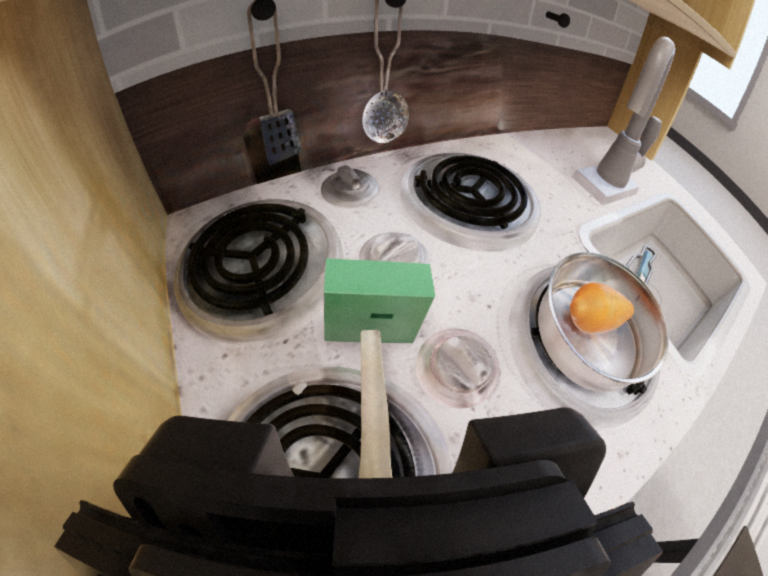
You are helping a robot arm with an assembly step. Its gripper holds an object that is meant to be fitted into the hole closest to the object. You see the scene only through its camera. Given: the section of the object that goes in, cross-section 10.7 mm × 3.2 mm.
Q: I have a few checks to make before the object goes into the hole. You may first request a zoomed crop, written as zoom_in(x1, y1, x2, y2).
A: zoom_in(330, 270, 450, 390)
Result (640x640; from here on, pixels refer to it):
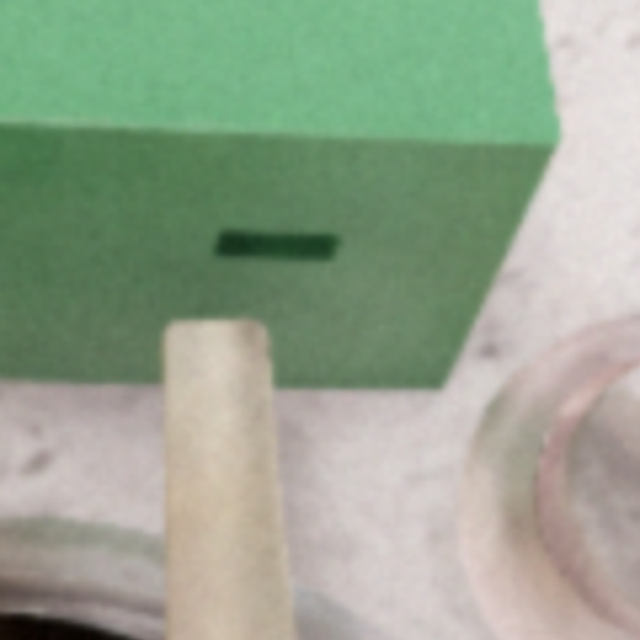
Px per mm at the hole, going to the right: 9.7
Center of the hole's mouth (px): [276, 246]
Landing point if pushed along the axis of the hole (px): [212, 244]
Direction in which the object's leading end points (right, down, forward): [-0.04, -0.80, 0.60]
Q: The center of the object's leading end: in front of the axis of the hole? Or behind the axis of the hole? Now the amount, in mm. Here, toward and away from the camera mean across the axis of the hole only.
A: 0.8 mm in front
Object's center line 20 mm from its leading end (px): [219, 510]
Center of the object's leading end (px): [215, 327]
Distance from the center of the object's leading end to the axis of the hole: 6.7 mm
